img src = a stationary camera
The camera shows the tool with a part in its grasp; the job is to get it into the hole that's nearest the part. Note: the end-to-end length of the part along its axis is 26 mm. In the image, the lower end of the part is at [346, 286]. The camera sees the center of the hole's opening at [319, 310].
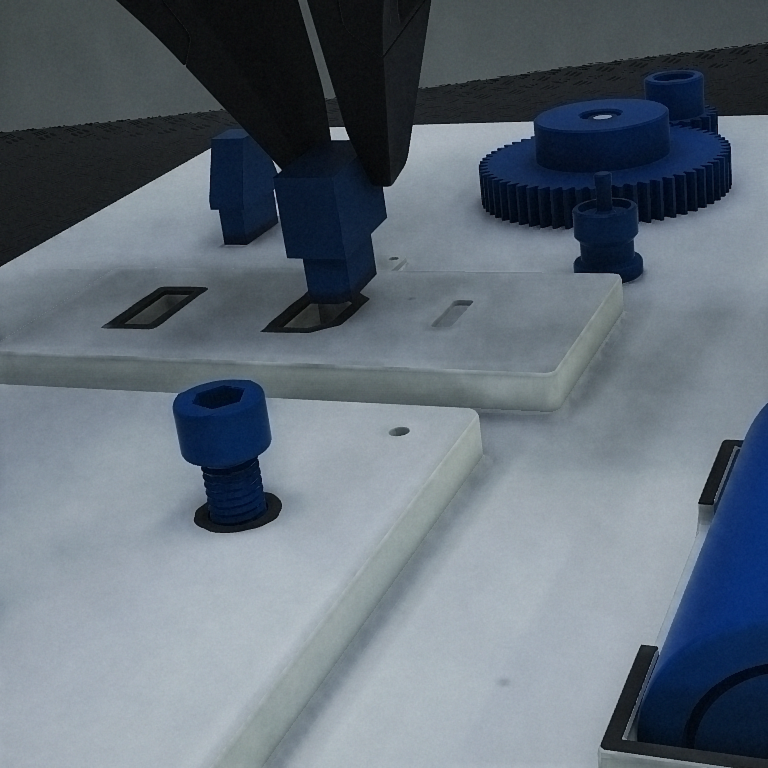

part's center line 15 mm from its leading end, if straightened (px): [335, 211]

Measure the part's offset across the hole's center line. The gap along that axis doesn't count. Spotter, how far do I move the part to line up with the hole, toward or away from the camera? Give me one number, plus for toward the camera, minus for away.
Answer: -2.2 mm

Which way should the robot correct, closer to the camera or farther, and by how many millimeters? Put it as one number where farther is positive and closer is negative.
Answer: +2.2 mm
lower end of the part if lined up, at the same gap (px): [316, 286]
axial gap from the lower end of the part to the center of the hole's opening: 4.9 mm

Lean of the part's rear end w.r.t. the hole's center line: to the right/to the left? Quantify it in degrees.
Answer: left, 1 degree
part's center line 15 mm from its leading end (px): [334, 213]
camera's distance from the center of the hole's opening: 28.7 cm

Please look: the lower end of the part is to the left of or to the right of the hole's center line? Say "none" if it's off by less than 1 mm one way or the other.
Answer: right

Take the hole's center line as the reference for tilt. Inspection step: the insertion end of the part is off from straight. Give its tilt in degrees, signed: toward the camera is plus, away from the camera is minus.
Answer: -4°
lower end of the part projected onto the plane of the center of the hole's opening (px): [349, 310]
